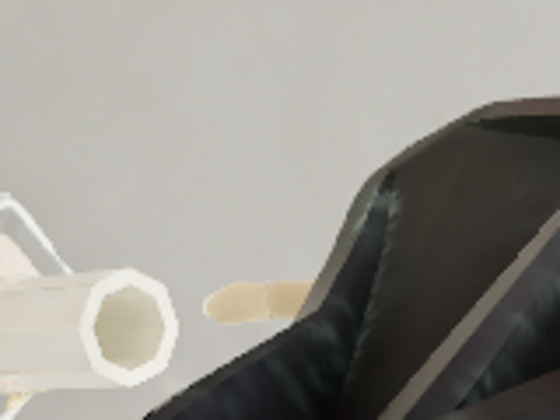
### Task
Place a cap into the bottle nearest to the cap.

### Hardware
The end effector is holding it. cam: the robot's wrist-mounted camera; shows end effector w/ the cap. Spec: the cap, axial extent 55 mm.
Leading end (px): (212, 304)
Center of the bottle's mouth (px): (129, 327)
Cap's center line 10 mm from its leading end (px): (278, 300)
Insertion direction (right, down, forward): [-0.75, 0.08, 0.65]
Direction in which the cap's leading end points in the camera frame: [-0.73, 0.08, 0.68]
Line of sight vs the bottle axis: 35°
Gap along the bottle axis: 8.4 mm
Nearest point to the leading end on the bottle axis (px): (183, 324)
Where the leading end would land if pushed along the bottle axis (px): (158, 308)
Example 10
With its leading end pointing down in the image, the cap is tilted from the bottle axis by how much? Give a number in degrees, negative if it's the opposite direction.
0
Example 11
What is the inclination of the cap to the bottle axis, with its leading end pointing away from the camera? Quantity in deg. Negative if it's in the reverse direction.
+2
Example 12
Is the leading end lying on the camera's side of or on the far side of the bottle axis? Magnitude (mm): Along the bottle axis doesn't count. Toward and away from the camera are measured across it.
Far side, 3.4 mm
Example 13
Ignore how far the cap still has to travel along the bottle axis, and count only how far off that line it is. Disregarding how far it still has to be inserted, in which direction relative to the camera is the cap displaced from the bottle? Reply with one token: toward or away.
away
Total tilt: 2°
